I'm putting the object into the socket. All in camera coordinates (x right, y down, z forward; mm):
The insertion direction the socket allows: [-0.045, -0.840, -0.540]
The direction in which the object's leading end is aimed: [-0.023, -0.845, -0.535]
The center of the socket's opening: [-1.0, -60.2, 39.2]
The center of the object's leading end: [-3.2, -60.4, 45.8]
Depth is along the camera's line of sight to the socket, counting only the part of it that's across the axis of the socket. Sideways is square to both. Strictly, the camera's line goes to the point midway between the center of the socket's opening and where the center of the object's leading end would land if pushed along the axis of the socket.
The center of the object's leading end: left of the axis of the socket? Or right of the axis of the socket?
Left
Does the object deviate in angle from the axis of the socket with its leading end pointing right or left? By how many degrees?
Right, 1°
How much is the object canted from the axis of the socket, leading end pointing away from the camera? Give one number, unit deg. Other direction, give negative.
0
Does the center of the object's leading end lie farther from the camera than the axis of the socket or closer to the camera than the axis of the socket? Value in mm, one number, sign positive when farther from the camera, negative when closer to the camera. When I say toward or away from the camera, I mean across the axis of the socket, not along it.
5.7
